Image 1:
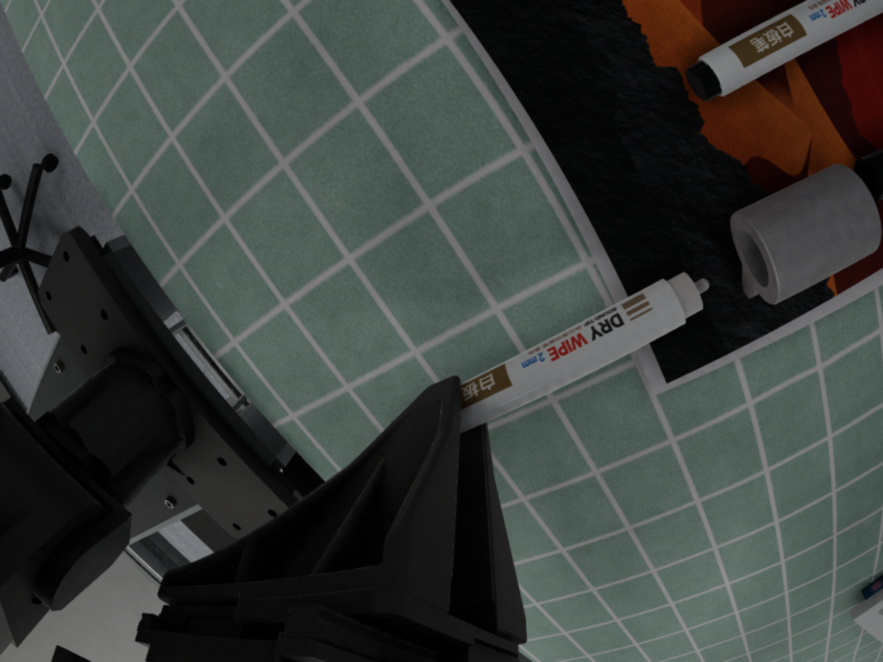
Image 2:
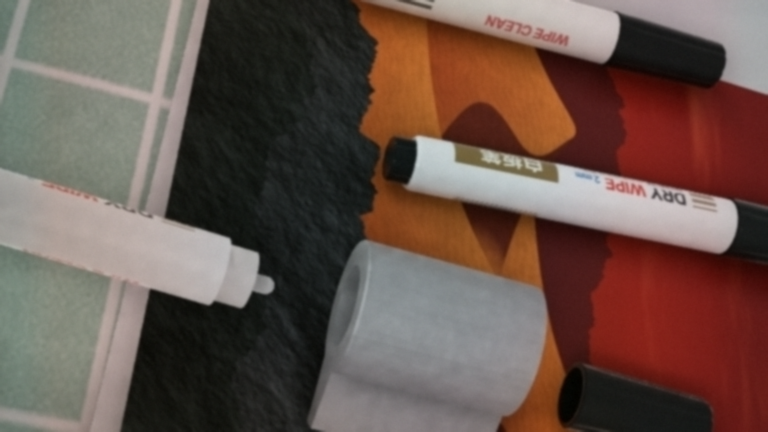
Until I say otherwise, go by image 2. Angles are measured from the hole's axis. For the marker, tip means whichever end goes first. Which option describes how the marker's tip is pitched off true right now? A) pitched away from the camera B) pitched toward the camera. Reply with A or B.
A
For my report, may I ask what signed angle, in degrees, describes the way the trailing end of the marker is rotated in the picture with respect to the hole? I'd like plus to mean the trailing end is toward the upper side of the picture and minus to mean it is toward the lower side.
+2°
